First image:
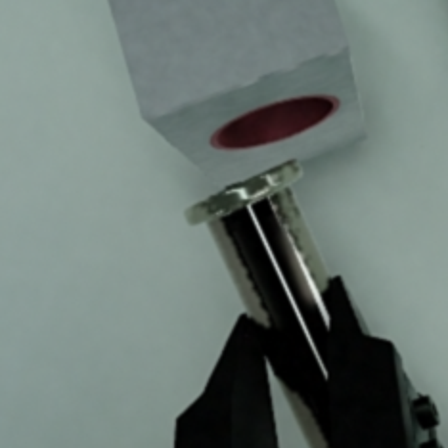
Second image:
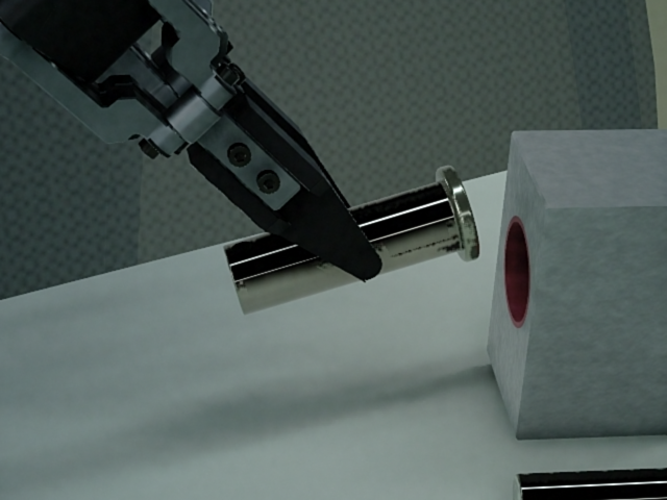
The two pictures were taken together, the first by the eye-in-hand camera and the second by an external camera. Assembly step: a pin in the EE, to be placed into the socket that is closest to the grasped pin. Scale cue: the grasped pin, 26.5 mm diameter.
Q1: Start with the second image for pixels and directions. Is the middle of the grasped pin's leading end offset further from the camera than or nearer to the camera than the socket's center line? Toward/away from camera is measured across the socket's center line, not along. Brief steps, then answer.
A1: The second image: leading end at (464, 211), socket at (516, 272)
The first image: leading end at (238, 183), socket at (274, 123)
Let g be the gap along the axis, d the offset away from the second image's camera, and s the offset downward in the second image
s ≈ -16.5 mm
In the second image it looks 13.4 mm out along the axis: 0.97 g + 0.23 d = 13.4
In the first image it looks -10.9 mm across the axis (right is positive): -0.82 d + 0.58 s = -10.9
Solving: g = 13.4 mm, d = 1.6 mm
Answer: Further

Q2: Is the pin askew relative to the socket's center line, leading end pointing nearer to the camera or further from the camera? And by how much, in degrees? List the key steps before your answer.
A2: If it were straight, the pin would be seen about 79° from end-on
It's seen about 81° from end-on
Its rear end leans 81 - 79 = 2° further from the camera, so its leading end points nearer to the camera
Answer: 2 degrees nearer

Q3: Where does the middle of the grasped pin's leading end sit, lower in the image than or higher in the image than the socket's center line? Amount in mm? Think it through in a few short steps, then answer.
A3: Leading end at (464, 211), socket at (516, 272)
Gap along the axis ≈ 13.5 mm
Pushed straight in, it lands at (513, 210)
Its miss has a component of 61.3 px toward the top of the picture
Scale that way ≈ 3.71 px/mm
Offset = 61.3 / 3.71 = 16.5 mm
Answer: 16.5 mm higher
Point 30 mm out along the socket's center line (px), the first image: (313, 251)
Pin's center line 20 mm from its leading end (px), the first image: (277, 270)
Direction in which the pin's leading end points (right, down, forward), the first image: [-0.41, -0.90, -0.12]
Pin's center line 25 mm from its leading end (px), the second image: (375, 238)
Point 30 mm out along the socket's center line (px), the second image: (406, 274)
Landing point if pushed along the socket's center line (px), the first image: (220, 123)

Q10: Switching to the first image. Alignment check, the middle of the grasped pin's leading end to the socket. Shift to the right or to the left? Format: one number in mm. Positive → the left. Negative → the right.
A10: -11.2

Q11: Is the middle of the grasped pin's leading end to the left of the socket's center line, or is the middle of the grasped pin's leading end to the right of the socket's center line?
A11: Left
